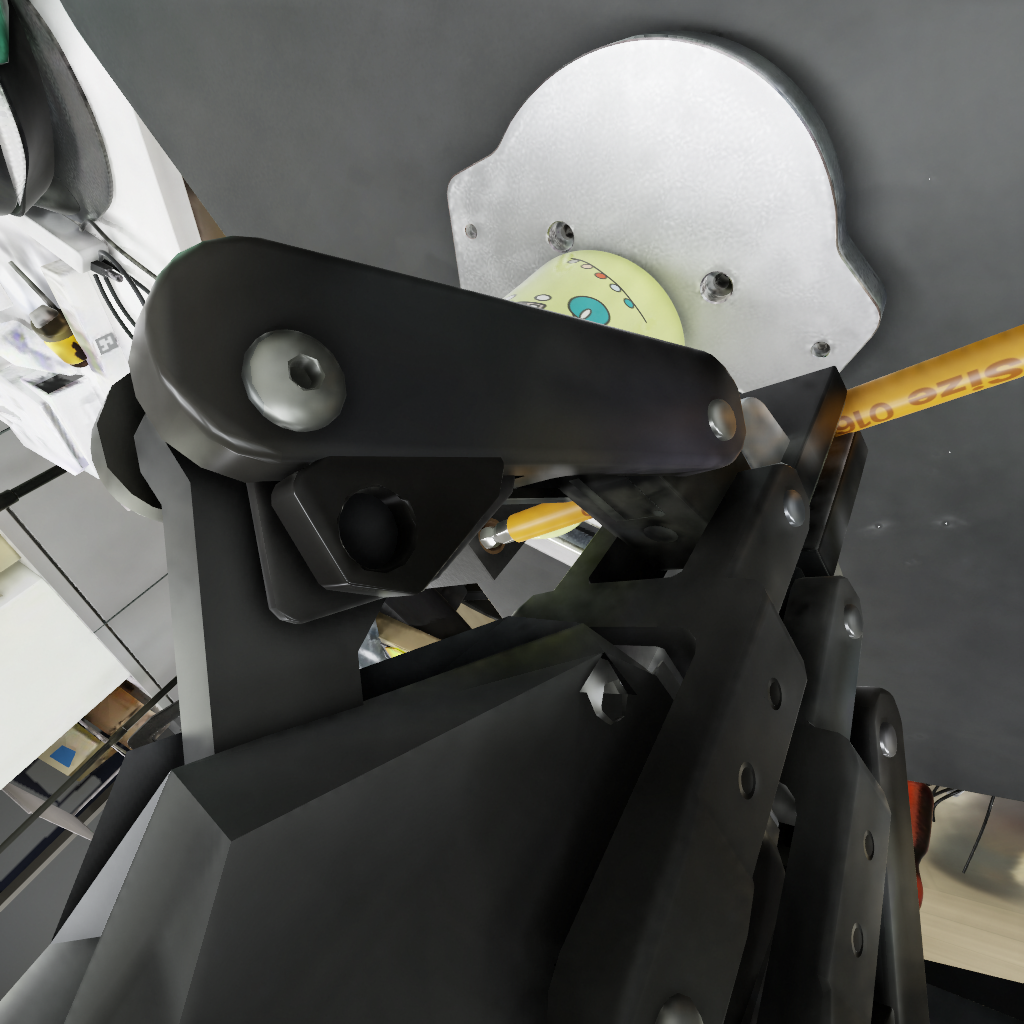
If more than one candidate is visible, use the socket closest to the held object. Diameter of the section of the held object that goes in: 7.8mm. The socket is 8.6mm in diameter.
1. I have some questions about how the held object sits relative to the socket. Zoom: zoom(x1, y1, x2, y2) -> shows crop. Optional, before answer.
zoom(440, 490, 580, 630)
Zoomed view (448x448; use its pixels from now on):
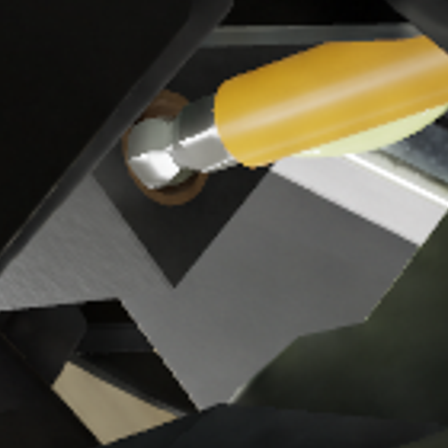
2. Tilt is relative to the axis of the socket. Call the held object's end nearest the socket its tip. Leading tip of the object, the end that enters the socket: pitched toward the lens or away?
Toward the lens
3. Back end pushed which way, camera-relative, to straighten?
Toward the camera.
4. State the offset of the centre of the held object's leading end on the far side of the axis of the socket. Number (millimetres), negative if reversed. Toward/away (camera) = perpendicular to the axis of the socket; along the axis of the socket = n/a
-4
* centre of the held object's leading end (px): (144, 158)
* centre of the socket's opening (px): (168, 147)
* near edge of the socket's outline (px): (131, 154)
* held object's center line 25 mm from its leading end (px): (368, 77)
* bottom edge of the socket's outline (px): (177, 194)
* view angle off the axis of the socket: 41°
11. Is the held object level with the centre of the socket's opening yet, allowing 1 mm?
yes
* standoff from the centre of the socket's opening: 1 mm
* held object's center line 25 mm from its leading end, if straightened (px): (347, 118)
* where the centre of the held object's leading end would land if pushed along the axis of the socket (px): (137, 159)
